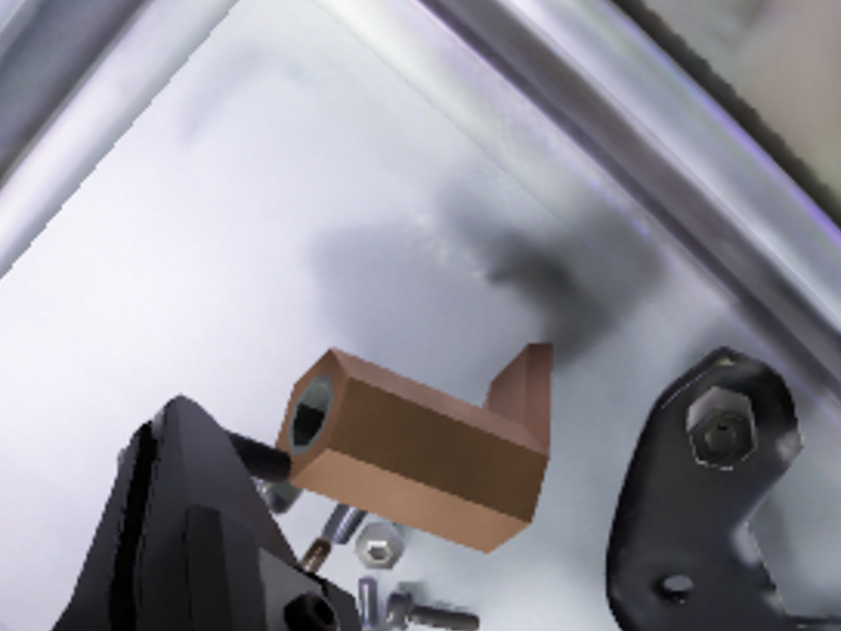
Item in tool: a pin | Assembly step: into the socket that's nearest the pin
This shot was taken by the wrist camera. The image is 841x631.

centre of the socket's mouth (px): (310, 414)
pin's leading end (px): (281, 469)
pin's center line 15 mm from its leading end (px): (190, 435)
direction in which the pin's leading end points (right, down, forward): [0.79, 0.36, 0.49]
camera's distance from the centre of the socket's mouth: 17.2 cm
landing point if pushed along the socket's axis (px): (302, 476)
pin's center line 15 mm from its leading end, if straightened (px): (180, 431)
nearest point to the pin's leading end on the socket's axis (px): (289, 406)
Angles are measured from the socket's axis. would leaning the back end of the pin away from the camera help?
yes
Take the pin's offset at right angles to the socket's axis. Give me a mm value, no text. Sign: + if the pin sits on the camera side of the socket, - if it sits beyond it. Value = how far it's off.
5.0
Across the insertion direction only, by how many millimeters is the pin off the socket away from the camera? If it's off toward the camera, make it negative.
-5.0 mm
